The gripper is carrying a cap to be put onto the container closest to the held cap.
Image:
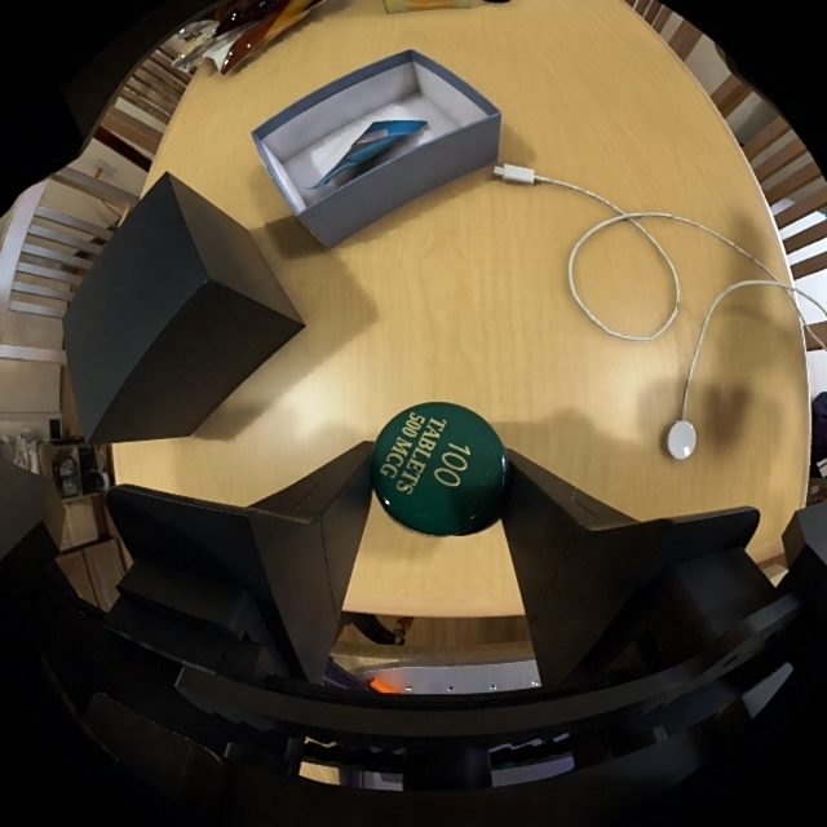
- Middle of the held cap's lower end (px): (435, 478)
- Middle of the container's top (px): (457, 496)
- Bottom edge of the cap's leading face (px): (437, 538)
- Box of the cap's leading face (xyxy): [375, 422, 494, 538]
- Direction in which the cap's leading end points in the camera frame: [-0.02, 0.41, 0.91]
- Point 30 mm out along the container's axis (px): (454, 522)
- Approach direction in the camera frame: [0.16, -0.01, 0.99]
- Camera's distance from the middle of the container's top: 12.5 cm
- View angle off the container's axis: 14.3°
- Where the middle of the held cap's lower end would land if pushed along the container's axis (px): (438, 471)

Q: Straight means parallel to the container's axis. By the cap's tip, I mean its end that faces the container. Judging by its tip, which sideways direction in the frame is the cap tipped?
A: Left

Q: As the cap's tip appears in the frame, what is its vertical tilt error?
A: Tip tilted down

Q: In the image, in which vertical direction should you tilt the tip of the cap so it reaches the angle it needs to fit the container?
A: Up

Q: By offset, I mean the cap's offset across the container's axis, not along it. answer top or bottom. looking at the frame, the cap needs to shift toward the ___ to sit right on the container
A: bottom

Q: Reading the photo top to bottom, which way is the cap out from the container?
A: Toward the top

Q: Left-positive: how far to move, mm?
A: -7 mm
